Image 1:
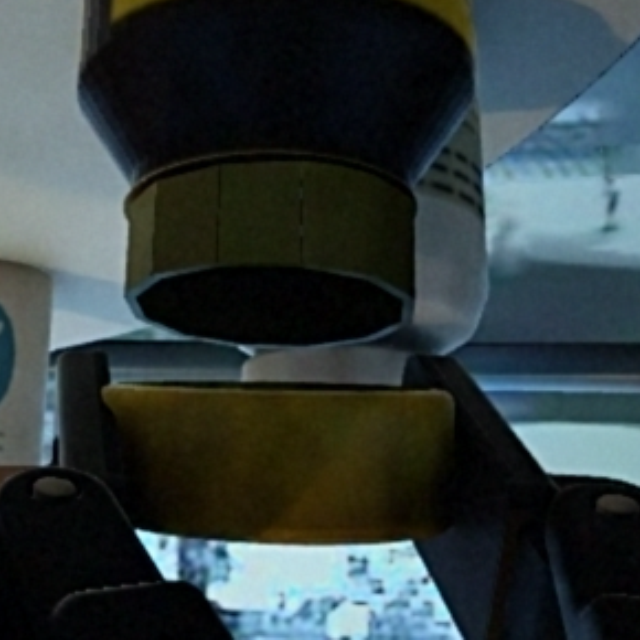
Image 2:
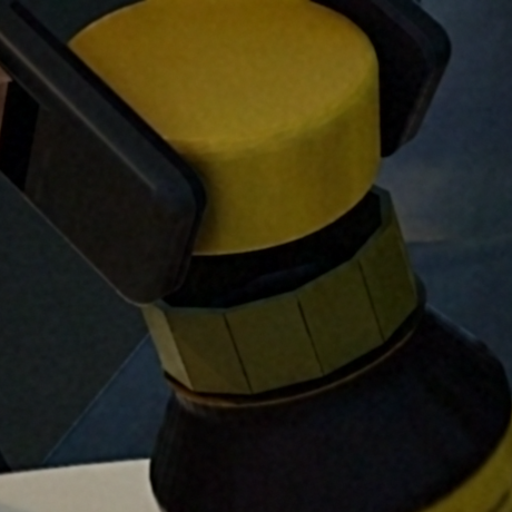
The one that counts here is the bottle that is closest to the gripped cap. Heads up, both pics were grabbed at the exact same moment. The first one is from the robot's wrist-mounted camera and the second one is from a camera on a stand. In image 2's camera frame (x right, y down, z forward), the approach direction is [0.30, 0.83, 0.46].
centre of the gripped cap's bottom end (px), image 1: (271, 383)
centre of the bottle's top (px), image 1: (268, 311)
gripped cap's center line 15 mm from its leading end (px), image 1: (270, 509)
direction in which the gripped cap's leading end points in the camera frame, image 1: [0.02, -1.00, 0.08]
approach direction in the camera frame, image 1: [0.08, -0.94, 0.34]
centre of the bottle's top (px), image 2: (262, 240)
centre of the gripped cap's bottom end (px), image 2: (220, 170)
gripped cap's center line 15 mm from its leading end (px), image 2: (211, 69)
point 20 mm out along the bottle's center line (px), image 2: (216, 104)
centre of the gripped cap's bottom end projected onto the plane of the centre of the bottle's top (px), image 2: (243, 237)
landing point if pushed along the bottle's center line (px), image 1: (272, 302)
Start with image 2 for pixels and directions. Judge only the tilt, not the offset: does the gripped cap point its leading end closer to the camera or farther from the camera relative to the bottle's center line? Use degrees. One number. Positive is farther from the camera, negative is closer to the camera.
11
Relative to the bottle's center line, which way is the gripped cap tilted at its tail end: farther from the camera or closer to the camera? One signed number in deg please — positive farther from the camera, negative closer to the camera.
-11
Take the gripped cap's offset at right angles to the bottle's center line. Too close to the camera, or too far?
Too far.
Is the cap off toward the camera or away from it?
away
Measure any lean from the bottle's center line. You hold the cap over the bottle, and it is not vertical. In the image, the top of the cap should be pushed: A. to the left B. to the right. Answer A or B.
A
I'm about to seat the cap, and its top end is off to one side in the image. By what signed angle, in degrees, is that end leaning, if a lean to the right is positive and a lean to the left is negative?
12°
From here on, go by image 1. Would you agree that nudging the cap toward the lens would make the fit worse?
Yes
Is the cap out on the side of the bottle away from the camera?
No
